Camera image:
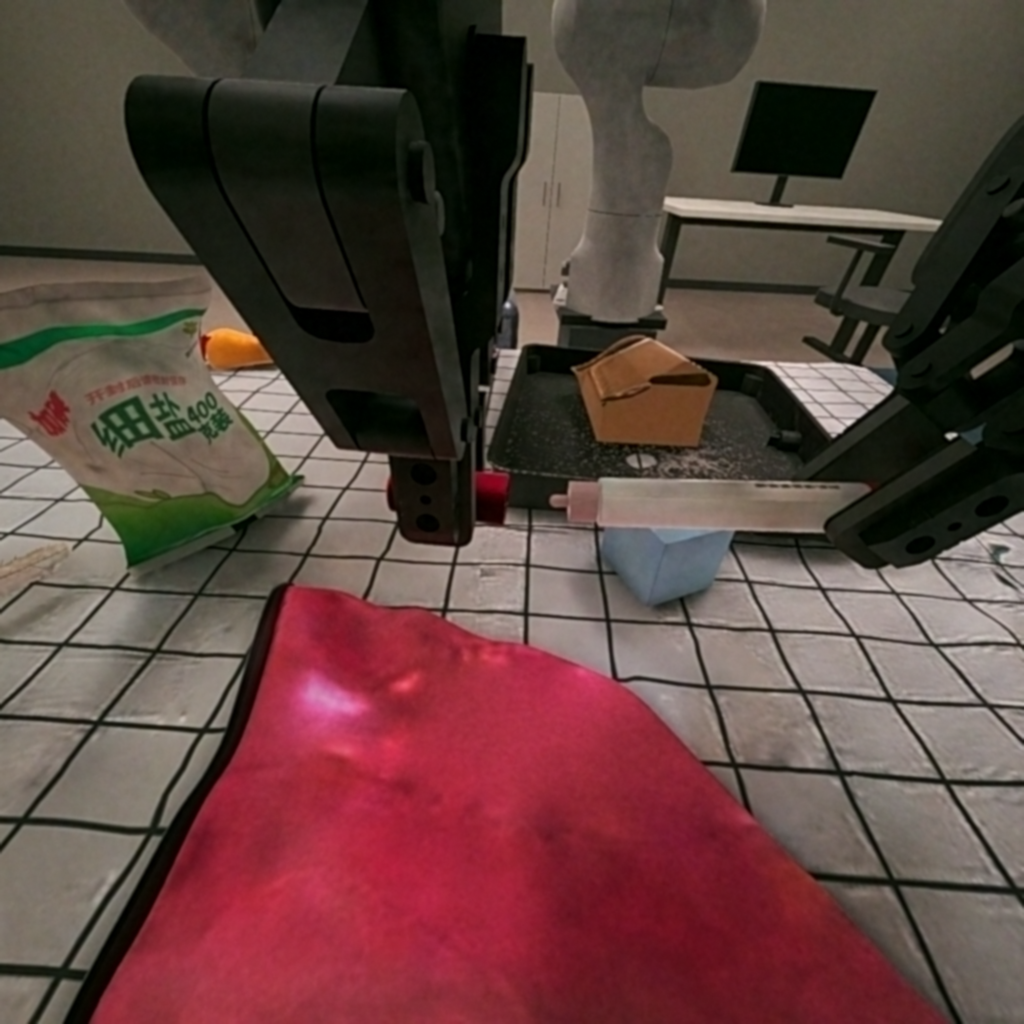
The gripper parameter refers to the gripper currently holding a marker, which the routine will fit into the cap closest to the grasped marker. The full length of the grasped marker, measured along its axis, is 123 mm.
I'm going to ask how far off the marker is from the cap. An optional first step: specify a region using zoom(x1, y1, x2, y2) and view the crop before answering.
zoom(430, 380, 660, 610)
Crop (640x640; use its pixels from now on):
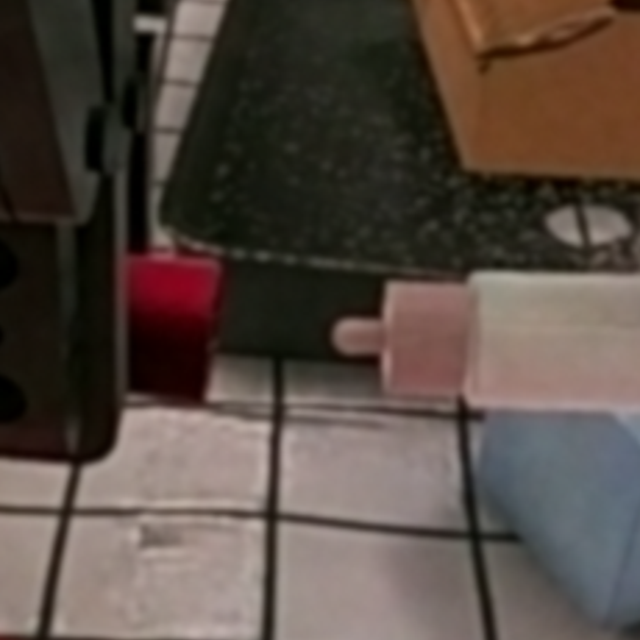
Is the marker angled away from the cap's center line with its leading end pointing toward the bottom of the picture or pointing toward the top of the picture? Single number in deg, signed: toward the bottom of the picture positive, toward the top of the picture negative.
4
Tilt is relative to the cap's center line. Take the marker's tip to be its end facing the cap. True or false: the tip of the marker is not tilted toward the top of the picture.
True
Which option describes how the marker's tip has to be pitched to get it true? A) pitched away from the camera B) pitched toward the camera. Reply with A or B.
B
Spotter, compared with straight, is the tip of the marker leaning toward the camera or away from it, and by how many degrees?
Away from the camera, 2°
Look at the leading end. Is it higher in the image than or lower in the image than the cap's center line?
higher
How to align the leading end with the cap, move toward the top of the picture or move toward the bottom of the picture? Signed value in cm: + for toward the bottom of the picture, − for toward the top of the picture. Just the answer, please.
0.1
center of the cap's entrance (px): [214, 333]
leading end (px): [333, 335]
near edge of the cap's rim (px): [211, 333]
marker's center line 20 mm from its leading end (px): [511, 340]
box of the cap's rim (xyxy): [207, 273, 220, 395]
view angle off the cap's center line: 88°
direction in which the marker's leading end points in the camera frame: [-1.00, -0.03, 0.07]
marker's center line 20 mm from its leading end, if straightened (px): [509, 352]
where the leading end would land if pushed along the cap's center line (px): [215, 324]
